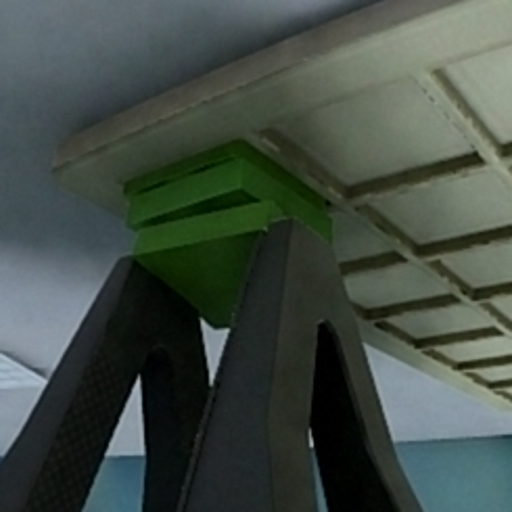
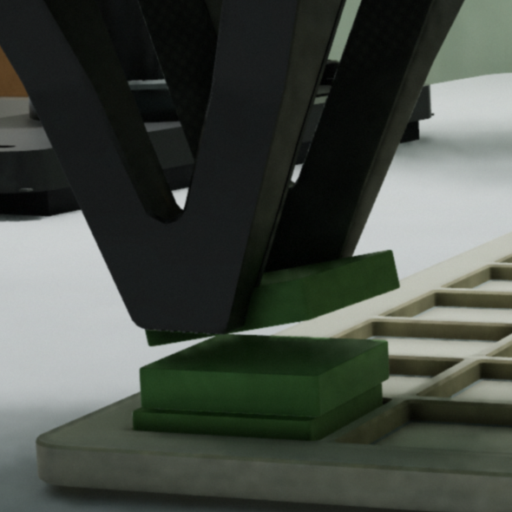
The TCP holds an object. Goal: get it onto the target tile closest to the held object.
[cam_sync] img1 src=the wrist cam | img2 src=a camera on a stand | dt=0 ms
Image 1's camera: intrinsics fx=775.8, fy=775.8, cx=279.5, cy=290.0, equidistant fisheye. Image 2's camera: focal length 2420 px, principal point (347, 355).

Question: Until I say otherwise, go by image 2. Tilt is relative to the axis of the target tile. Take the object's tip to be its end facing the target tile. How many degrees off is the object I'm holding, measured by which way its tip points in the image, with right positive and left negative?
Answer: 10°

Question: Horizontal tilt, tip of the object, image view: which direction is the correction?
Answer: Left

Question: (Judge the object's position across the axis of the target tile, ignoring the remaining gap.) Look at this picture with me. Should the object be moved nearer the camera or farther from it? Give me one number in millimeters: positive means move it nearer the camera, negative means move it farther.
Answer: +2.5 mm

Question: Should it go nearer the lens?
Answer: Yes

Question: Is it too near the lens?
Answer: No

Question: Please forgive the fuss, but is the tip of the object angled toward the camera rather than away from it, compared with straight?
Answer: Yes

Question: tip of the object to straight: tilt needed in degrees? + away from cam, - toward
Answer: +6°

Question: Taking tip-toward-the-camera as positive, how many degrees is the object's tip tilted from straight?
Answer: 6 degrees

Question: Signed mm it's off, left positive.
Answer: -1.5 mm
